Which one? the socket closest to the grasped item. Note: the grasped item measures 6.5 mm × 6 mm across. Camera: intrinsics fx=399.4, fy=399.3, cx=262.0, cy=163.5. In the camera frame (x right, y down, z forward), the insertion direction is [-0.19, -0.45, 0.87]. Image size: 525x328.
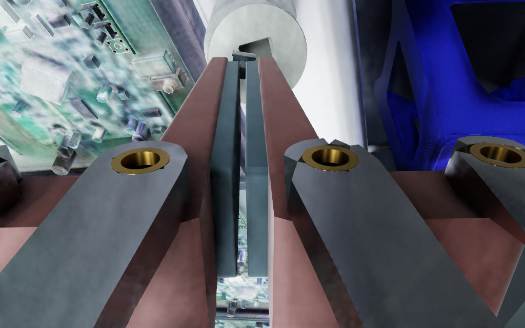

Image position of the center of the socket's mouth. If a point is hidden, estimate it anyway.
[258, 57]

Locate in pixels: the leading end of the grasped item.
[243, 61]

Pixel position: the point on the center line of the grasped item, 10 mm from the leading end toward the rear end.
[242, 72]

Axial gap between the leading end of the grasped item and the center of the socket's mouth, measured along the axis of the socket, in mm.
6.2 mm

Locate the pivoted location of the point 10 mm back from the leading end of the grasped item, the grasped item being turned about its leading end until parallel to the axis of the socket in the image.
[248, 69]

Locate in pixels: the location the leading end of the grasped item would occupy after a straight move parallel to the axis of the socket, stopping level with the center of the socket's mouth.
[239, 56]

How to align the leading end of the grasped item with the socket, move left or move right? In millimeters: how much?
Right, 5.6 mm

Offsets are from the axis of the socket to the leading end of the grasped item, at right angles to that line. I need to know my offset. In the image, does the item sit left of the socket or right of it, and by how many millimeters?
Left of it, 5.6 mm

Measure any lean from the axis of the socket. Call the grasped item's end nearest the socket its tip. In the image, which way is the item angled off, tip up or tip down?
Tip up

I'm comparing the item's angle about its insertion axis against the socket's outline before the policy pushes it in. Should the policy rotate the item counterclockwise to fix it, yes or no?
Yes.

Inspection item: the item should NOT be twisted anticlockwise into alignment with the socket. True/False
False

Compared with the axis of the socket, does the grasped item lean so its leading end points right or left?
Right

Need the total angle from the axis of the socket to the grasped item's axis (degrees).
10°
